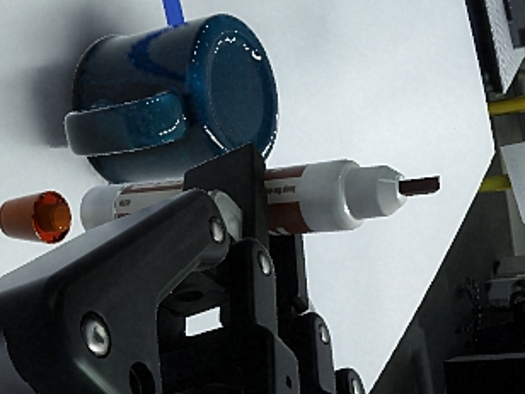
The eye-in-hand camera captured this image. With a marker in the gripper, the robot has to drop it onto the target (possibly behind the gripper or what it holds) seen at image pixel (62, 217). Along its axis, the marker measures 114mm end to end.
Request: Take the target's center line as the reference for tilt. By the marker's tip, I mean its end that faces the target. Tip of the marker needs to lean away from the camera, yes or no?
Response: No
